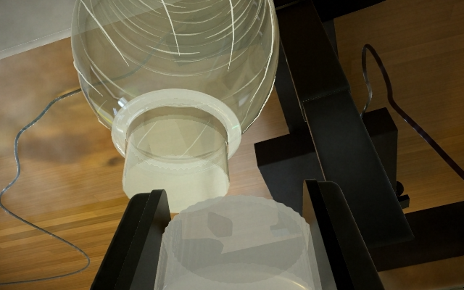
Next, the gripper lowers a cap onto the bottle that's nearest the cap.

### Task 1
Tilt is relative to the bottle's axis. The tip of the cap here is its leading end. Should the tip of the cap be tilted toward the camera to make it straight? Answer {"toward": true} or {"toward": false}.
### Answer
{"toward": true}
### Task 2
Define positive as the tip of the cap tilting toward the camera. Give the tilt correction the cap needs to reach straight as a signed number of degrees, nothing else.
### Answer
13
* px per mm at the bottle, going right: 4.5
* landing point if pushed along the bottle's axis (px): (231, 176)
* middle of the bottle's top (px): (176, 187)
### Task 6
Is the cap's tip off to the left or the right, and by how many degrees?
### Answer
The right, 5°
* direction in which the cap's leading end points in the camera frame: [0.00, -0.62, 0.79]
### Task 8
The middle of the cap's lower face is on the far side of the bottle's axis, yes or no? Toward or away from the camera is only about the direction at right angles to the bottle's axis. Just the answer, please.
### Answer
no
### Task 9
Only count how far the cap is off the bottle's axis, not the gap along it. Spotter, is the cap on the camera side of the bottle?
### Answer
Yes
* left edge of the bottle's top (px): (122, 190)
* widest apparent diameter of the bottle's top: 107 px
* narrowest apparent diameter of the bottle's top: 58 px
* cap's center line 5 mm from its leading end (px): (238, 270)
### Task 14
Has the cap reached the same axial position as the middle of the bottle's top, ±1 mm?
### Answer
no
